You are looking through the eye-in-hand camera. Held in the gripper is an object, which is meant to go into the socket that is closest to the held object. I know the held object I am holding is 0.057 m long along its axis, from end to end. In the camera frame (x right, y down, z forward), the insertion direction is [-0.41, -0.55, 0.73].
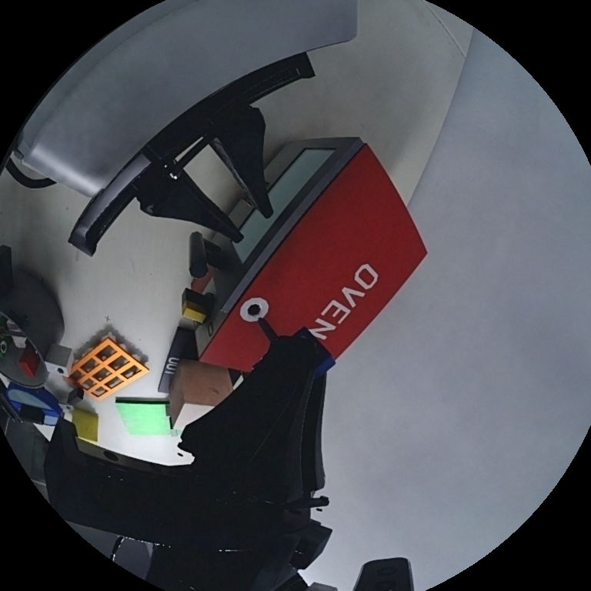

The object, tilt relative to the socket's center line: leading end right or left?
Left

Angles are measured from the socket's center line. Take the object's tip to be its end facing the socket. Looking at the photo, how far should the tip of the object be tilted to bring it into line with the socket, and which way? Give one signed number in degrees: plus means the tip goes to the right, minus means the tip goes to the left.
6°

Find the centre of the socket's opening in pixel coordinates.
(254, 310)

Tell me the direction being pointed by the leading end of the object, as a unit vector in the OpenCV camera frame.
[-0.50, -0.47, 0.73]

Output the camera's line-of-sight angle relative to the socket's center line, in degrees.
41°

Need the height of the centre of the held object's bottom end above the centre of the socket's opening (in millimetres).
10 mm

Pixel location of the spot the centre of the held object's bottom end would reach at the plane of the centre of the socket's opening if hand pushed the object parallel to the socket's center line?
(255, 309)

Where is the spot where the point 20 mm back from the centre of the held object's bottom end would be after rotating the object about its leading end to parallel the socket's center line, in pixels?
(269, 339)

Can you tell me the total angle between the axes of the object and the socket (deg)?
6°
